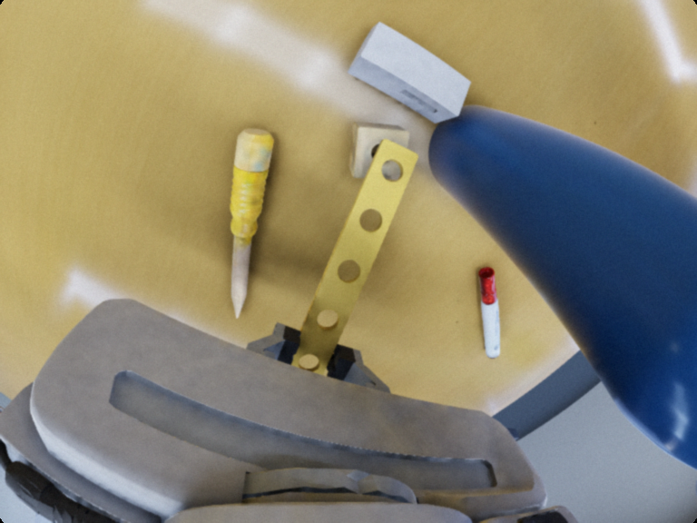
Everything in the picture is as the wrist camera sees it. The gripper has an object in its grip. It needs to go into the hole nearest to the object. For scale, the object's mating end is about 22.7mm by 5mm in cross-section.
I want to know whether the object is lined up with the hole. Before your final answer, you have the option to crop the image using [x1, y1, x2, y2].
[310, 40, 550, 280]
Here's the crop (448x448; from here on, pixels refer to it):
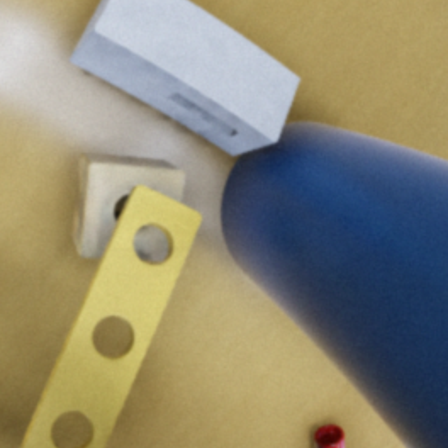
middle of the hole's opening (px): [204, 114]
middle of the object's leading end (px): [169, 198]
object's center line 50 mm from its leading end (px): [103, 349]
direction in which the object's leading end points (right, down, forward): [0.40, -0.91, -0.09]
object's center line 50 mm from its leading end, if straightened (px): [105, 350]
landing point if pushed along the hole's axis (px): [201, 123]

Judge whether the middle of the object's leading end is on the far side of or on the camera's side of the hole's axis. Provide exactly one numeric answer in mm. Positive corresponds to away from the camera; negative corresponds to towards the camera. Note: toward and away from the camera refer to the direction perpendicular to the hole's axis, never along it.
6

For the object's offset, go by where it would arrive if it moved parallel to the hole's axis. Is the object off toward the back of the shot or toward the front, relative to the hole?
Toward the back

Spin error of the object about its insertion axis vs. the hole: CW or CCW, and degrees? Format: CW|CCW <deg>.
CCW 7

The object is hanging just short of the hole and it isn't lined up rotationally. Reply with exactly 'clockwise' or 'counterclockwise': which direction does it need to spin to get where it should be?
clockwise

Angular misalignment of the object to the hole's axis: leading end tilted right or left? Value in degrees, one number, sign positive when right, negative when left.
1
